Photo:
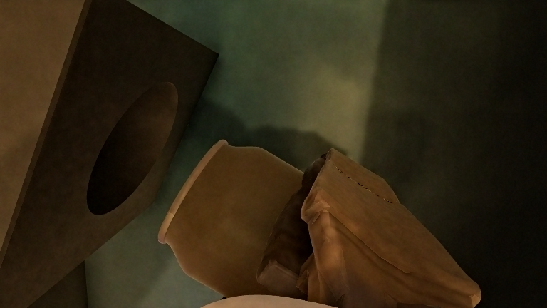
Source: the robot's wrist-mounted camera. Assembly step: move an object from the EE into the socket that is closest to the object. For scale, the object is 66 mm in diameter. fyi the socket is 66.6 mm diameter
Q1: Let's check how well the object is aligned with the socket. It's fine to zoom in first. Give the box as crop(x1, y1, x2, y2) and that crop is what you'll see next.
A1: crop(0, 8, 300, 308)
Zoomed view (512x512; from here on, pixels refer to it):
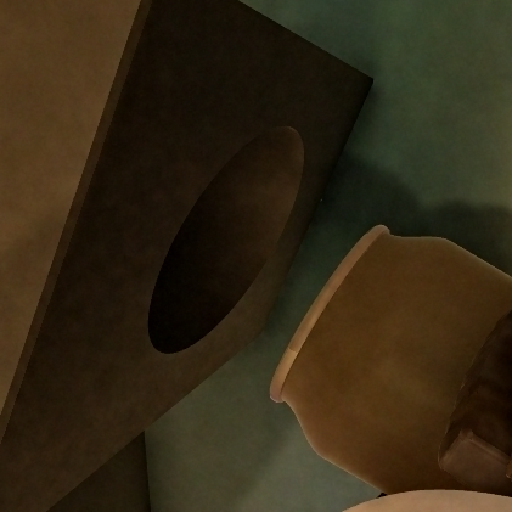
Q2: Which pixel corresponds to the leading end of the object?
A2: [329, 307]
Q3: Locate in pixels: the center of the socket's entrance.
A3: [238, 239]
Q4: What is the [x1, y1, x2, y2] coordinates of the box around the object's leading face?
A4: [267, 223, 381, 397]
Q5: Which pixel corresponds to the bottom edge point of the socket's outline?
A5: [170, 353]
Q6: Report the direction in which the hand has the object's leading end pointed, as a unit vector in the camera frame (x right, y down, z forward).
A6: [-0.86, -0.51, -0.03]
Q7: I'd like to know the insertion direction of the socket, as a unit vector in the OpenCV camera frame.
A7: [-0.89, -0.45, -0.05]
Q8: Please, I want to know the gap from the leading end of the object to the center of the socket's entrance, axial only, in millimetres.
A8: 29.5 mm
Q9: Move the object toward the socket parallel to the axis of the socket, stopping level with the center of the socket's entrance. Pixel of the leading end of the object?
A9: [231, 259]
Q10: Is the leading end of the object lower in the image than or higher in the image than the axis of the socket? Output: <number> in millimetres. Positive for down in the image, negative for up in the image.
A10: 5.7
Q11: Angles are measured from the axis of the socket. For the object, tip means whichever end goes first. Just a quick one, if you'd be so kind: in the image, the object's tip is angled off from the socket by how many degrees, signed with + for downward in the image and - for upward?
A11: -4°
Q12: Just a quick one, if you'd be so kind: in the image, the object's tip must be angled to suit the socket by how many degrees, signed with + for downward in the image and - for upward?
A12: +4°
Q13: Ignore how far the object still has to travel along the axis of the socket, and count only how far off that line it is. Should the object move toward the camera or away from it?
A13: toward
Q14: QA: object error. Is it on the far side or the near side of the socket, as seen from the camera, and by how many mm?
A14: Far side, 3.0 mm
